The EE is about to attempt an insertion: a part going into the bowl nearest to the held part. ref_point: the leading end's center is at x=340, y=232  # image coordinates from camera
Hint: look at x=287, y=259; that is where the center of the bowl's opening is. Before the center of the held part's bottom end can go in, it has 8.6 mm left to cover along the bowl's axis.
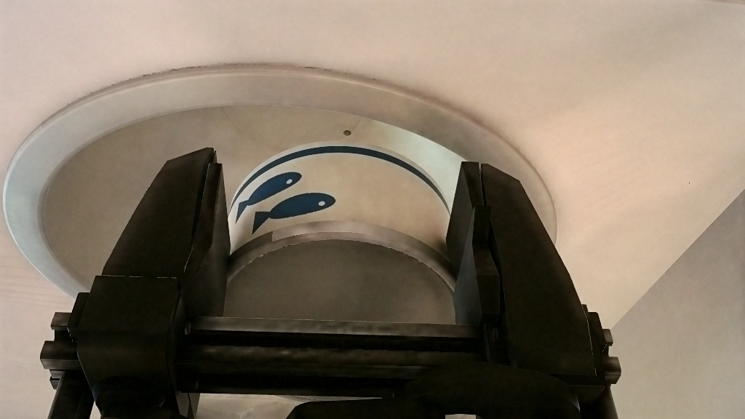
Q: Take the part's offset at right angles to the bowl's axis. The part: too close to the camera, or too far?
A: Too close
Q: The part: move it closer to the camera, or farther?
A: Farther
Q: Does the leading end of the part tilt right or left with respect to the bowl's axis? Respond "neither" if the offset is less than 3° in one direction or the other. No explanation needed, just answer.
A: neither
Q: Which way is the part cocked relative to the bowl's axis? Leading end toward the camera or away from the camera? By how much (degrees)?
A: Away, 13°
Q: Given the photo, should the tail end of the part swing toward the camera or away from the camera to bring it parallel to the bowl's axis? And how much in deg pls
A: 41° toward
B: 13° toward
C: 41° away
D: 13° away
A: D
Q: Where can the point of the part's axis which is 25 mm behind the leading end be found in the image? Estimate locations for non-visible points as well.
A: x=338, y=306
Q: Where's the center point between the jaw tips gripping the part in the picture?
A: x=343, y=194
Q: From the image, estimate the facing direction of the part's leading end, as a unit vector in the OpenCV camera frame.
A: [-0.01, -0.69, 0.72]
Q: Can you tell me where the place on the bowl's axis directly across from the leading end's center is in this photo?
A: x=285, y=284
